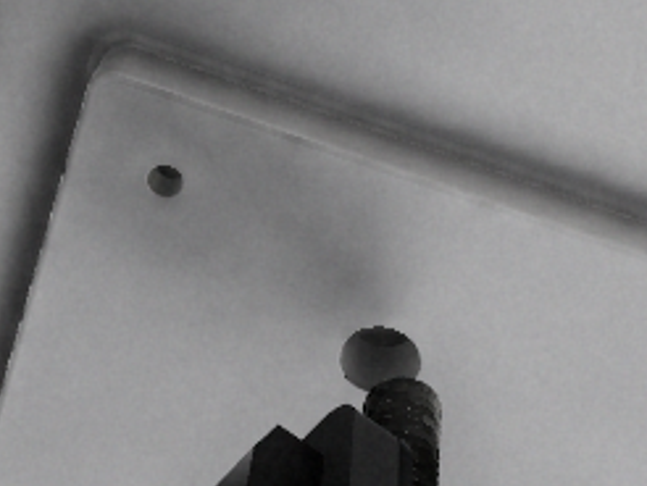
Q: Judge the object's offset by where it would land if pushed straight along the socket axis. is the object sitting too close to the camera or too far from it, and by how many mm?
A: too close to the camera, 1.6 mm
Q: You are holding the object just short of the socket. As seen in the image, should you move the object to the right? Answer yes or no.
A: No
